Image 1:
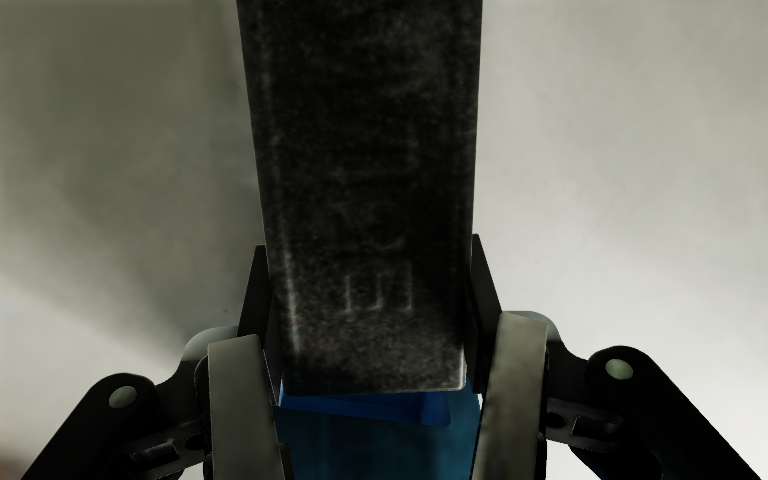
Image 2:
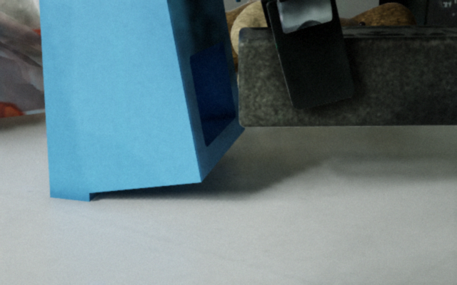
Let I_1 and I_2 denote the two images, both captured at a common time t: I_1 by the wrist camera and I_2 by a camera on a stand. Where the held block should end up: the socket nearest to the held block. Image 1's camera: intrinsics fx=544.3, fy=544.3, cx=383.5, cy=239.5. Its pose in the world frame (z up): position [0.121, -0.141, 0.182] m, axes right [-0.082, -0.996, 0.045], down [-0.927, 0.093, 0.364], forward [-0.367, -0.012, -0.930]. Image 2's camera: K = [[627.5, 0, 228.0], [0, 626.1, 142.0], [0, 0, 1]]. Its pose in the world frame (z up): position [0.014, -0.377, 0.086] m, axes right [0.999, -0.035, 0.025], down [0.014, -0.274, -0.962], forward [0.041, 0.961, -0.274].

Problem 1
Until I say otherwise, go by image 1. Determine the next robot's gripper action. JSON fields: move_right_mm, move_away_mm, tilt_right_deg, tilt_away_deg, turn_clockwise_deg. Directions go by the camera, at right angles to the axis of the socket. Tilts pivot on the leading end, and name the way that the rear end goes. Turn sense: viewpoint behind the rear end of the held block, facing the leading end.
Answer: {"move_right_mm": -1.5, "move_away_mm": 5.0, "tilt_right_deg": 13, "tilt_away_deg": -7, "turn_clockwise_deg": 1}
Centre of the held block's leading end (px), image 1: [373, 362]
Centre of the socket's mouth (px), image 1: [365, 374]
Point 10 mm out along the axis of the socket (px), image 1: [371, 351]
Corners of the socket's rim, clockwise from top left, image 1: [290, 327], [440, 347], [451, 427], [274, 407]
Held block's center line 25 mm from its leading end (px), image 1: [371, 288]
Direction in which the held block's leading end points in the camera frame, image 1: [0.02, 0.92, 0.40]
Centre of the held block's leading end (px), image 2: [238, 73]
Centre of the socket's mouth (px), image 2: [215, 90]
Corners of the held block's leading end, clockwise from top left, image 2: [238, 27], [239, 100], [238, 128], [237, 40]
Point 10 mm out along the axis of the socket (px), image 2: [239, 86]
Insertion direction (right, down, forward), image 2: [-0.96, 0.11, 0.26]
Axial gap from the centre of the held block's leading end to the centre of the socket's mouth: 11 mm
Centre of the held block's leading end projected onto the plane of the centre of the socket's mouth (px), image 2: [212, 77]
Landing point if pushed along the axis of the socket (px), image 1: [367, 387]
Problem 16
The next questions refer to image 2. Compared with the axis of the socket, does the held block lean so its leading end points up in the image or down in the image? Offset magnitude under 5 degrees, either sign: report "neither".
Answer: Up
